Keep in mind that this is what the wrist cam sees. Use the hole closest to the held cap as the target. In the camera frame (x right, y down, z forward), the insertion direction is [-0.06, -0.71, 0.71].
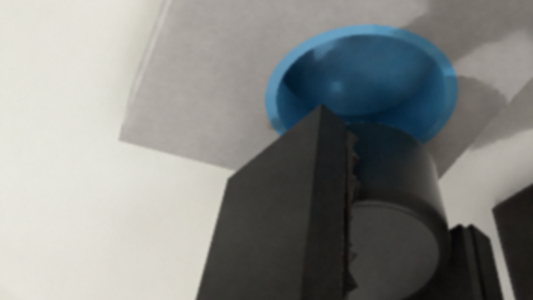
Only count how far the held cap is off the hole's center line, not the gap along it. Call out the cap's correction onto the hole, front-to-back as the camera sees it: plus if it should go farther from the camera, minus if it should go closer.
-18.3 mm
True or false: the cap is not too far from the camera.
False
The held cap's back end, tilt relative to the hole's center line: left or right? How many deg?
Left, 0.7°
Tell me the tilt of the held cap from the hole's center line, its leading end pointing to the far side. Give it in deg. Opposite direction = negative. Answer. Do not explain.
10.5
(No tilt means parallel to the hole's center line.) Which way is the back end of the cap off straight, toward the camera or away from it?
Toward the camera, by 10.5°.
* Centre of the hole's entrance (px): (361, 101)
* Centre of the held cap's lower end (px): (361, 182)
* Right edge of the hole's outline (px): (447, 92)
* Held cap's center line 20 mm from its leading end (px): (366, 247)
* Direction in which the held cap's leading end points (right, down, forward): [-0.03, -0.57, 0.82]
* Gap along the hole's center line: 7.2 mm
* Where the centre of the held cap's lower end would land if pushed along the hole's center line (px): (358, 157)
